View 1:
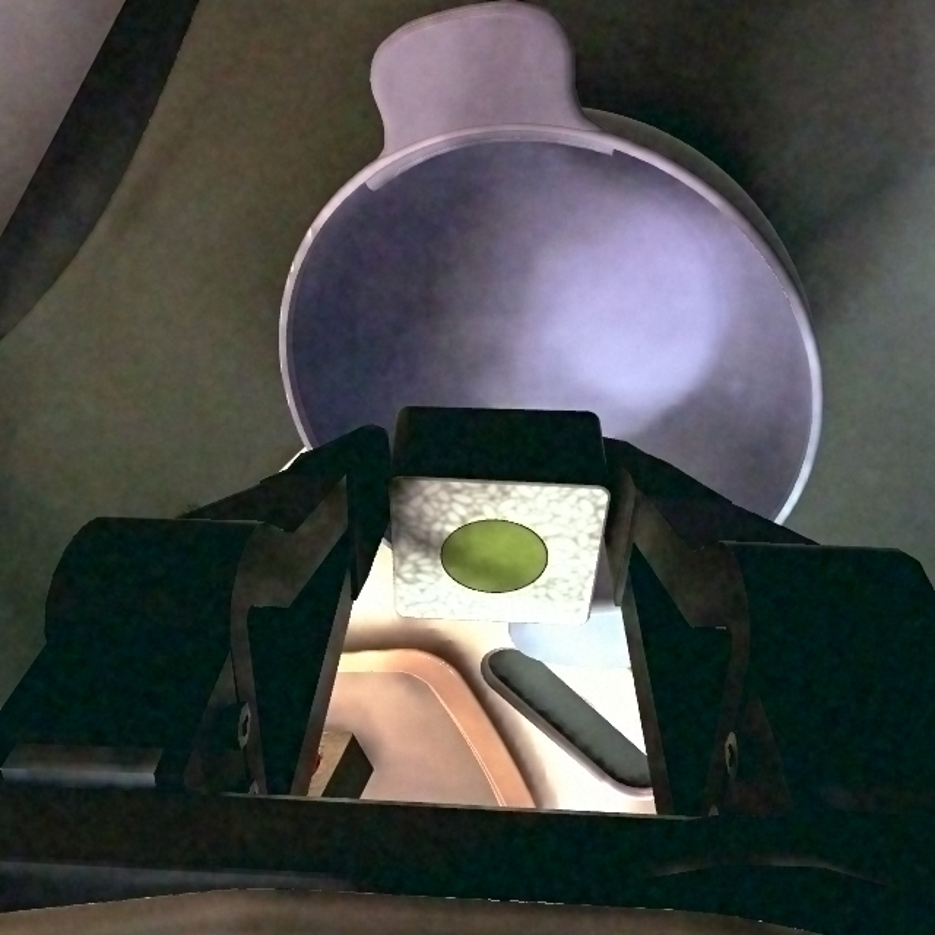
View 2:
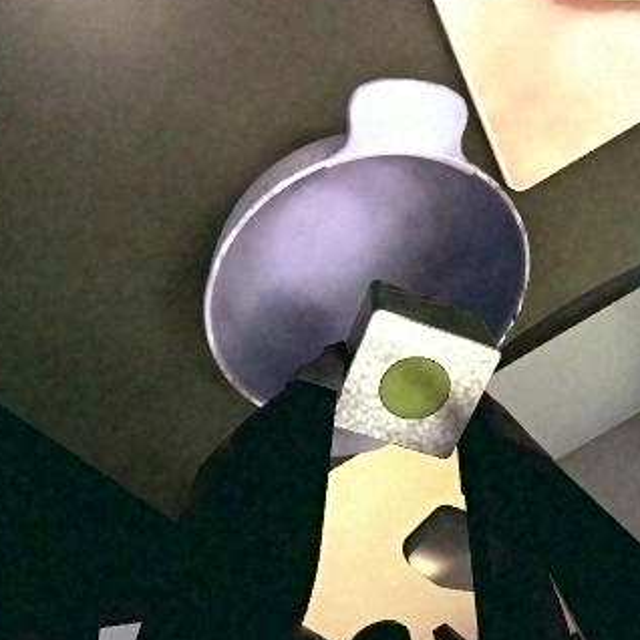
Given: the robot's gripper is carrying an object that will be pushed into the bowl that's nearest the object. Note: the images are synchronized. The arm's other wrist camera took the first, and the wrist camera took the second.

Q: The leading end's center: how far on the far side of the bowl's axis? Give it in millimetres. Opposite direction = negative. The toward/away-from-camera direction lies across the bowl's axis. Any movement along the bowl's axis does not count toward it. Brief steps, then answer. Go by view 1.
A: View 1: leading end at (496, 478), bowl at (529, 408)
View 2: leading end at (405, 347), bowl at (380, 306)
Let g be the gap along the axis, d the offset away from view 1's camera, and s the offset to the right in view 1
s ≈ 0.2 mm
In view 1 it looks 15.2 mm out along the axis: 0.54 g + 0.84 d = 15.2
In view 2 it looks 14.4 mm out along the axis: 0.65 g - 0.39 d - 0.66 s = 14.4
Solving: g = 24.0 mm, d = 2.7 mm
Answer: 2.7
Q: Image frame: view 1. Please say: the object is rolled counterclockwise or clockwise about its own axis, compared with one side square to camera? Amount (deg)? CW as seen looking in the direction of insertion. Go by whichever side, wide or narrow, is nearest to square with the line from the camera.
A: 2° clockwise
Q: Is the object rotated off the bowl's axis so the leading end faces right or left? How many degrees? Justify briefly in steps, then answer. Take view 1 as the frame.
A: Leading end at (496, 478)
20 mm back along its center line: (495, 553)
If it were straight, that would be at (467, 540)
The difference has a component of 31.2 px right
At about 5.58 px/mm, that's 31.2 / 5.58 = 5.6 mm
Its rear end leans asin(5.6 / 20) = 16° that way, so its leading end points left
Answer: 16° left
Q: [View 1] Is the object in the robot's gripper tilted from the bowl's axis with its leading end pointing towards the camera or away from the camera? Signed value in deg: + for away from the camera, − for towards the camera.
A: -2
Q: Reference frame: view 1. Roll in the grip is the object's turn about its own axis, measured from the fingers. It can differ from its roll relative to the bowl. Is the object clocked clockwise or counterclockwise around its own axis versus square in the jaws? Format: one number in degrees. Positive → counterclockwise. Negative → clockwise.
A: -1
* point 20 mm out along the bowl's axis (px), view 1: (505, 457)
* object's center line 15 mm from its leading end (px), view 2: (411, 375)
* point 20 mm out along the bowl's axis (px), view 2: (396, 344)
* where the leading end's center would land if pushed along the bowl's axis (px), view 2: (385, 301)
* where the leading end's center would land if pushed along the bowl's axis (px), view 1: (525, 417)
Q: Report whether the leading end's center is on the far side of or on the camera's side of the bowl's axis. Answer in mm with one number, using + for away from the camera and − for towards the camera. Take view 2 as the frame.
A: -1.4
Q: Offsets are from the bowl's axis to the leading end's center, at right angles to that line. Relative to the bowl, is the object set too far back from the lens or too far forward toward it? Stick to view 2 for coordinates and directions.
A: Too far forward toward the lens, 1.4 mm.
